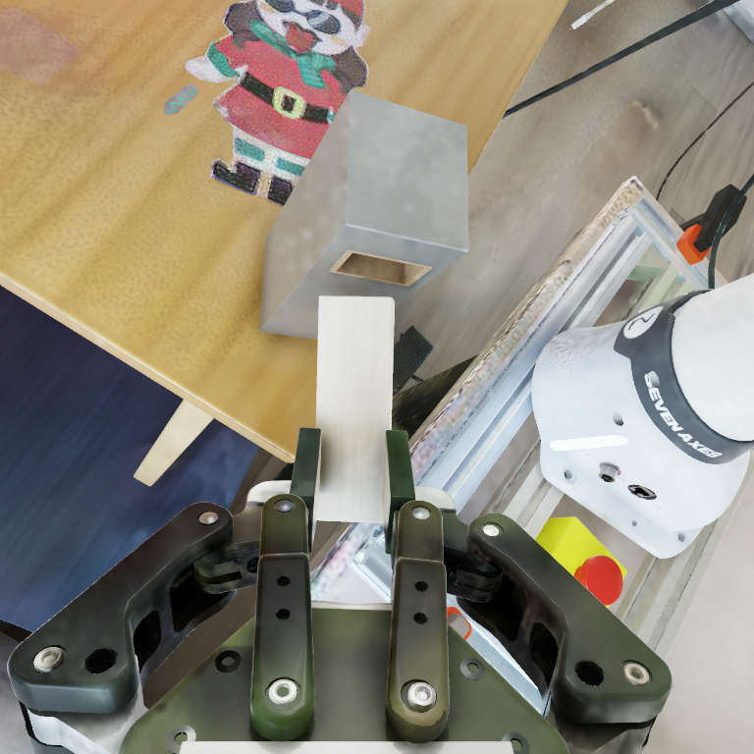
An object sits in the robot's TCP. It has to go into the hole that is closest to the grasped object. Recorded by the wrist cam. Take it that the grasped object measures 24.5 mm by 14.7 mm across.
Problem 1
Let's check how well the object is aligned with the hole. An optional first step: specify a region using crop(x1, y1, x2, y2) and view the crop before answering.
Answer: crop(210, 160, 640, 590)
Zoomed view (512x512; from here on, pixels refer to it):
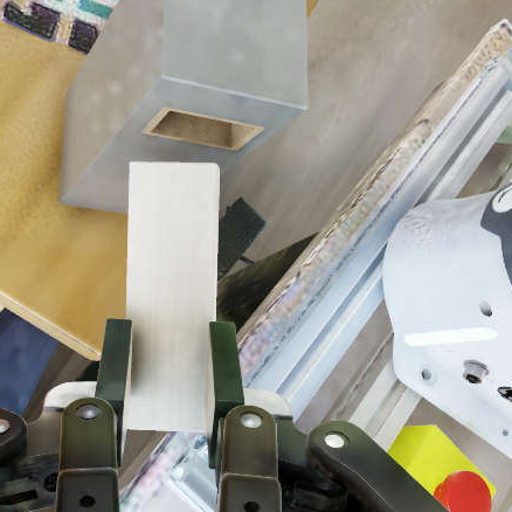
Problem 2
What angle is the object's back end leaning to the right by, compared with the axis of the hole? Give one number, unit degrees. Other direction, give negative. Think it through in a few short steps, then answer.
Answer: Leading end at (175, 164)
50 mm back along its center line: (171, 339)
If it were straight, that would be at (170, 338)
The difference has a component of 0.0 px to the right
At about 3.6 px/mm, that's 0.0 / 3.6 = 0.0 mm
Its back end leans asin(0.0 / 50) = 0° that way
So: 0
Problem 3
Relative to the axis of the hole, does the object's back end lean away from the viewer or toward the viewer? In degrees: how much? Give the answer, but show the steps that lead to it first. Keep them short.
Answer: If it were straight, the object would be seen about 69° from end-on
It's seen about 85° from end-on
Its back end leans 85 - 69 = 16° away from the viewer, so its leading end points toward the viewer
So: Away, 16°
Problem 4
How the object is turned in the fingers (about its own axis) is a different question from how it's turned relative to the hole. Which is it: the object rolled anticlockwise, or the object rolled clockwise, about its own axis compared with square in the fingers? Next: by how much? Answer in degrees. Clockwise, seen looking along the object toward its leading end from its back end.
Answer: Anticlockwise, 8°
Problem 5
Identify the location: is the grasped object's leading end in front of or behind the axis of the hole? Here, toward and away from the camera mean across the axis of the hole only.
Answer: Behind
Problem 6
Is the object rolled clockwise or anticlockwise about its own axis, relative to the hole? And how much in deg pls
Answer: Anticlockwise, 27°
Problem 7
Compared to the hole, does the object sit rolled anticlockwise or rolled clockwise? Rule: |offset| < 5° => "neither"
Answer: Anticlockwise
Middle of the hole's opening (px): (202, 130)
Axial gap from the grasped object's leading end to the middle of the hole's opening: 7.4 mm
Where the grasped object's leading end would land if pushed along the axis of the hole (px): (176, 140)
